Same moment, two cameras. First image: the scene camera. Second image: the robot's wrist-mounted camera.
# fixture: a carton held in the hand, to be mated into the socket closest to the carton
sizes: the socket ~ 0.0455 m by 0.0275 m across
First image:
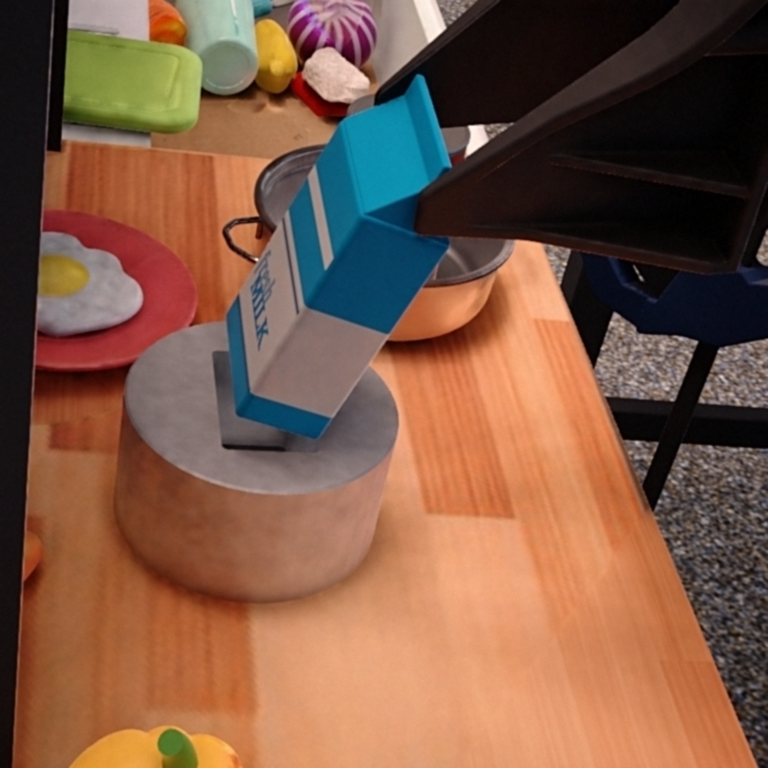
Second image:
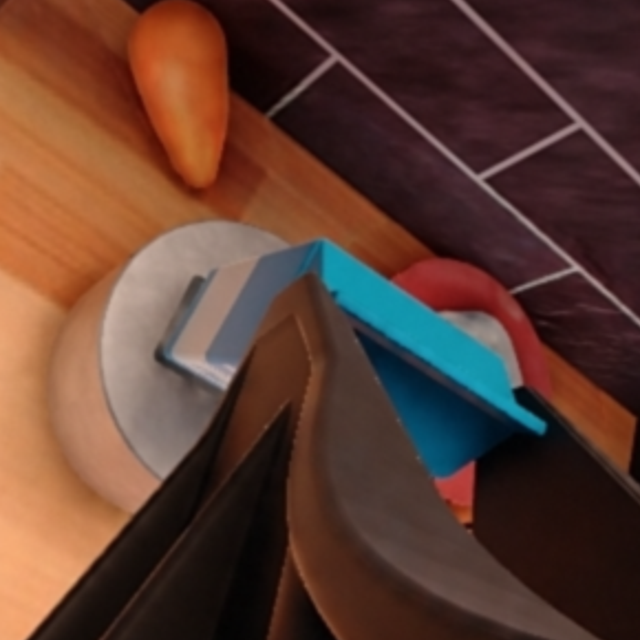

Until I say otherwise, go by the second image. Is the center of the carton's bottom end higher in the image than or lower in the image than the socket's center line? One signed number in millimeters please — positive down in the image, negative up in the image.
0

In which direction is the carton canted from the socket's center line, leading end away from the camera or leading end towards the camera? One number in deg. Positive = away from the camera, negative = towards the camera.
17

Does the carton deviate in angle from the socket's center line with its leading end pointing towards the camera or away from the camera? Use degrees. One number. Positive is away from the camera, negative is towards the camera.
17

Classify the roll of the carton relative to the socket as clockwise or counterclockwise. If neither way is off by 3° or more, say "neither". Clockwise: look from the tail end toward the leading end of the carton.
neither

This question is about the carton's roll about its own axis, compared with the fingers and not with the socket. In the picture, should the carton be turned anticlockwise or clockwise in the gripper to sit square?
anticlockwise

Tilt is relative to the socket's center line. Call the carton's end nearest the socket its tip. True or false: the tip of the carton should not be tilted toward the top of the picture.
True
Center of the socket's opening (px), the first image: [263, 399]
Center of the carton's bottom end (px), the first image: [269, 377]
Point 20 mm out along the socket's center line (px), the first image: [273, 344]
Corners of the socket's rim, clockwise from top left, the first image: [211, 350], [302, 355], [320, 453], [221, 449]
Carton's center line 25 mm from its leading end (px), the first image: [309, 314]
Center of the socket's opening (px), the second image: [243, 358]
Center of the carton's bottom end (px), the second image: [258, 352]
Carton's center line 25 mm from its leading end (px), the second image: [291, 355]
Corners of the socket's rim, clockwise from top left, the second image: [195, 272], [324, 358], [291, 443], [150, 358]
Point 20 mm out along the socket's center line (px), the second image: [282, 341]
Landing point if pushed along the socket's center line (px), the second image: [242, 359]
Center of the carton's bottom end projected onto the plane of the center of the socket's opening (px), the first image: [265, 400]
